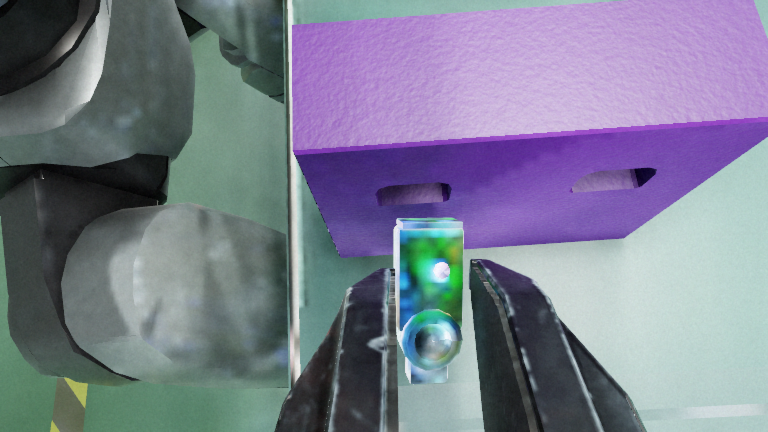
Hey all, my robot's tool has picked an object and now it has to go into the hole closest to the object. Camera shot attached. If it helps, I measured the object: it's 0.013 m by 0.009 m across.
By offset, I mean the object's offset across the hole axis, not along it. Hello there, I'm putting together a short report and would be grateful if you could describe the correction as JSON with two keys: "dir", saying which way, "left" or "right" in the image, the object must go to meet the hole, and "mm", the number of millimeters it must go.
{"dir": "left", "mm": 2.5}

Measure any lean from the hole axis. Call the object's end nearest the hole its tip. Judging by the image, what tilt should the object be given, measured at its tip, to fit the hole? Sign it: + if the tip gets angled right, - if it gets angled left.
-5°

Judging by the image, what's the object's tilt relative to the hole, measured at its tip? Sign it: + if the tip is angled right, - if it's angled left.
5°

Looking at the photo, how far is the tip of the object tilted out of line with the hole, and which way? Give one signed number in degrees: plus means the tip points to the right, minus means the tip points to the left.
5°

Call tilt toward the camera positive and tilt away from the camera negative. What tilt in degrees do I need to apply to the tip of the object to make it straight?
-24°

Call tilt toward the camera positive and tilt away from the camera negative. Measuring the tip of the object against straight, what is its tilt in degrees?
+24°

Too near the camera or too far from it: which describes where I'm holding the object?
Too far from it.
